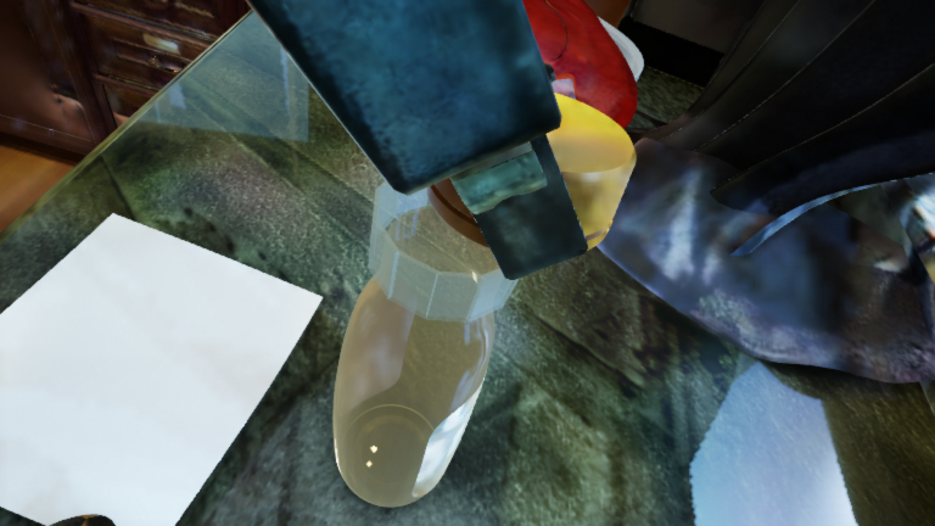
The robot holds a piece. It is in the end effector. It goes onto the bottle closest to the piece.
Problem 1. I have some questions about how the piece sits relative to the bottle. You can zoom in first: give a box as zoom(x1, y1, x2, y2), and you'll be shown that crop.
zoom(310, 0, 730, 420)
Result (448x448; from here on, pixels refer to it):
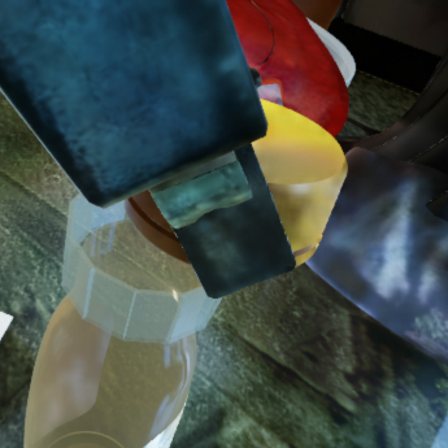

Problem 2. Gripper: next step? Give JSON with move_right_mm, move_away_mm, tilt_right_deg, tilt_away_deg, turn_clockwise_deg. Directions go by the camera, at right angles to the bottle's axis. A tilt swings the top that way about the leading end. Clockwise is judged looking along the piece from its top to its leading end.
{"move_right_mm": -15.1, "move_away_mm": -4.6, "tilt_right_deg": 4, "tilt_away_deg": -9, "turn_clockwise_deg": 0}
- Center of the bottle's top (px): (156, 227)
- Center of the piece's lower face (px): (220, 212)
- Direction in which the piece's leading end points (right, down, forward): [-0.17, 0.77, 0.62]
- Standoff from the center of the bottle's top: 8 mm
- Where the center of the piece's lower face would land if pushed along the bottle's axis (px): (212, 233)
